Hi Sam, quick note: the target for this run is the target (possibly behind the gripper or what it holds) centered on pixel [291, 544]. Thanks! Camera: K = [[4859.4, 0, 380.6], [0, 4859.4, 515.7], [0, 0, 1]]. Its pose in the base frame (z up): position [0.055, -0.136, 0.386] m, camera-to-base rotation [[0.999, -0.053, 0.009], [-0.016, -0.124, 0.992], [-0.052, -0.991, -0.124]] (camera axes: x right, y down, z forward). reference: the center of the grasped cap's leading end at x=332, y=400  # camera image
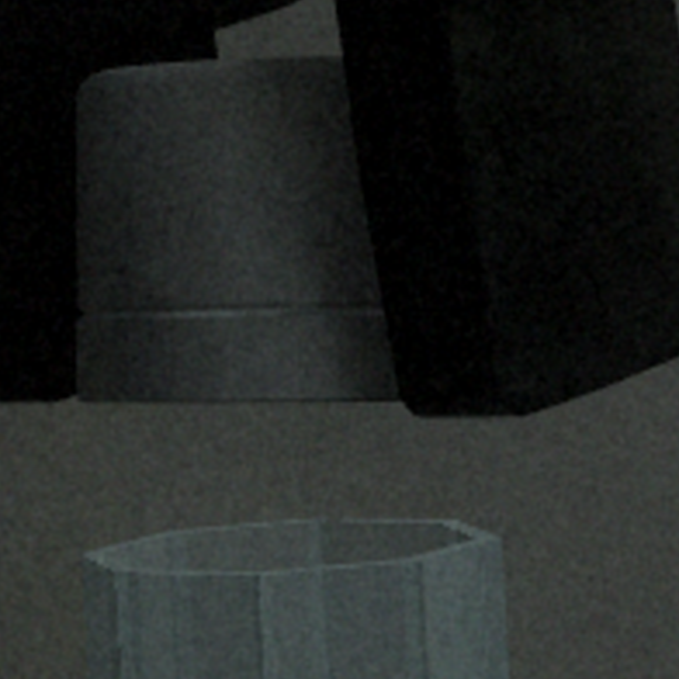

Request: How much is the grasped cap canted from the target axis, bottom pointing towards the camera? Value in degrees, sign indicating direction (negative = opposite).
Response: 5
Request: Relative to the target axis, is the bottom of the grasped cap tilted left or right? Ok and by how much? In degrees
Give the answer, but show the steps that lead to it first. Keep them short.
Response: Bottom at x=332, y=400
20 mm back along its center line: x=328, y=71
If it were straight, that would be at x=314, y=71
The difference has a component of 13.5 px right
At about 16.52 px/mm, that's 13.5 / 16.52 = 0.8 mm
Its upper end leans asin(0.8 / 20) = 2° that way, so its bottom points left
Answer: left, 2°
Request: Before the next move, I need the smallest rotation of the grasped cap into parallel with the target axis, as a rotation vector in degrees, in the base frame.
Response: [5, -2, 0]
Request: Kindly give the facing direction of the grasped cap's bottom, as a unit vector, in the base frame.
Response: [-0.04, -0.09, -1.00]
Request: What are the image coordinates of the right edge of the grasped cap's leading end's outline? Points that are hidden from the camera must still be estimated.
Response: x=587, y=397
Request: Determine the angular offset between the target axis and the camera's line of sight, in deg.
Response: 83°
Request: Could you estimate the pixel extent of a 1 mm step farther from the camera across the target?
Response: 2.1
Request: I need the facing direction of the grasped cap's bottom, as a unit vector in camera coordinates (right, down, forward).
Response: [0.01, 1.00, 0.03]
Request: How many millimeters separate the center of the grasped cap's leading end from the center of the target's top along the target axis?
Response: 8.6 mm
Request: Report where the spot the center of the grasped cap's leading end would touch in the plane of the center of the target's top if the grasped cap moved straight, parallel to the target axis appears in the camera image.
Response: x=339, y=541
